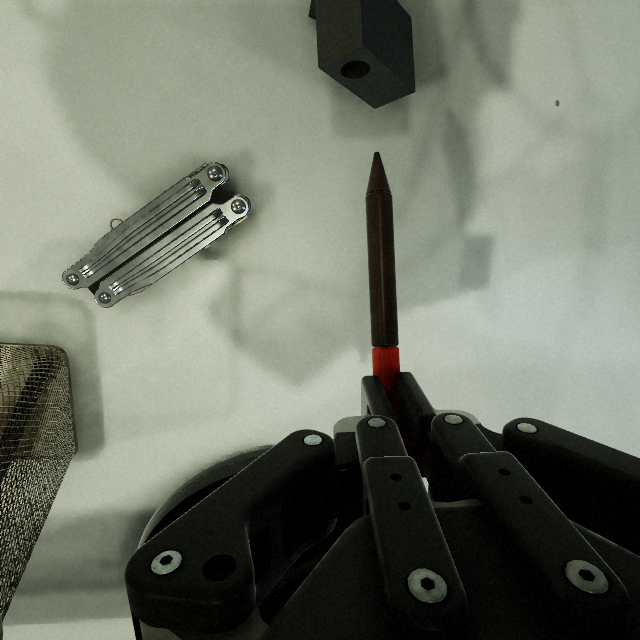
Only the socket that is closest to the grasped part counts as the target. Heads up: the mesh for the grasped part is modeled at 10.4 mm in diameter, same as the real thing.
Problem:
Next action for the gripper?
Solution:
Move the grasped part 6.6 mm left and 0.7 mm farther from the camera. Then slide it straight in.
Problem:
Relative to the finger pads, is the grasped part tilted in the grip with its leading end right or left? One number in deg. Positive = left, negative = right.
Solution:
0
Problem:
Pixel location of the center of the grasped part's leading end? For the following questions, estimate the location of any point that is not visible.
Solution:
(376,152)
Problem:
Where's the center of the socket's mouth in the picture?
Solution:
(355,70)
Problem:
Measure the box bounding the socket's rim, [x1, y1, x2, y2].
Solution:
[340, 60, 370, 78]
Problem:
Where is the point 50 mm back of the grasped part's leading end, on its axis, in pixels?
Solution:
(382,282)
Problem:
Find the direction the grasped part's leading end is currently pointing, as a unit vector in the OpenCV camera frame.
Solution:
[-0.04, -1.00, 0.02]
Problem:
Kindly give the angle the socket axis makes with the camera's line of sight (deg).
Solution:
58°
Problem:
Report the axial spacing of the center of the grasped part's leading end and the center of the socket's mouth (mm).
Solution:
33.9 mm
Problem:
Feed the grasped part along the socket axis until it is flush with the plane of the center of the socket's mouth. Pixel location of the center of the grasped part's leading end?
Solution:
(372,66)
